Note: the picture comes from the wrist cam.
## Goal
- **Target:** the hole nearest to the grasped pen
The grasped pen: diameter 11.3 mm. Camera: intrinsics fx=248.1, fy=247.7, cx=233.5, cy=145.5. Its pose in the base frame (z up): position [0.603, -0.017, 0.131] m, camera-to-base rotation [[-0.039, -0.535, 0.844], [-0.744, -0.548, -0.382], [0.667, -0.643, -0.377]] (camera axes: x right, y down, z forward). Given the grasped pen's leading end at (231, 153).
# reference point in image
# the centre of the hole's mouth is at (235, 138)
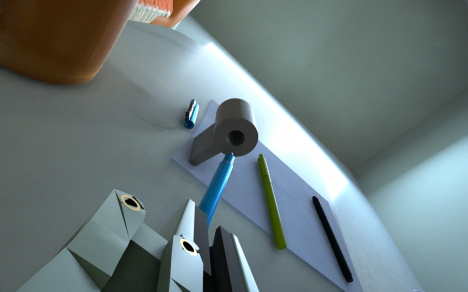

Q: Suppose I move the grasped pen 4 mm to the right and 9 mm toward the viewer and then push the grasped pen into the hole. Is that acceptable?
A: No. Tilt the grasped pen's tail end 12° to the right and 6° away from the viewer, pivoting on its leading end. Then make that move, and push it straight in.
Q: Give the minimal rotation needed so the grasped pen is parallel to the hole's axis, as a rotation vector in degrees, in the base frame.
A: [0, 3, 13]
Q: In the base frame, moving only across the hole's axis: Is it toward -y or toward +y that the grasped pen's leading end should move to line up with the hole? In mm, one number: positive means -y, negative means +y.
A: -3
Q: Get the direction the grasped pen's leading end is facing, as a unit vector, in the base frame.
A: [0.97, -0.25, 0.06]
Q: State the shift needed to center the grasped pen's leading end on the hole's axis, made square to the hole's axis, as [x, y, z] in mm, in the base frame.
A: [0.1, 3.2, 9.1]
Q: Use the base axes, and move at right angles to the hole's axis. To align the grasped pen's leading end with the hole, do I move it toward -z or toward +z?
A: +z
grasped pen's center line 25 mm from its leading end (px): (225, 167)
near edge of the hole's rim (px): (235, 130)
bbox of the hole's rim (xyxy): [226, 130, 244, 146]
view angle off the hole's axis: 29°
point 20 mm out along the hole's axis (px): (236, 150)
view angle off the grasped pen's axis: 29°
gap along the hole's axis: 11 mm
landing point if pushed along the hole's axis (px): (231, 146)
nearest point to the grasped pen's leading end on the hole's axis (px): (236, 144)
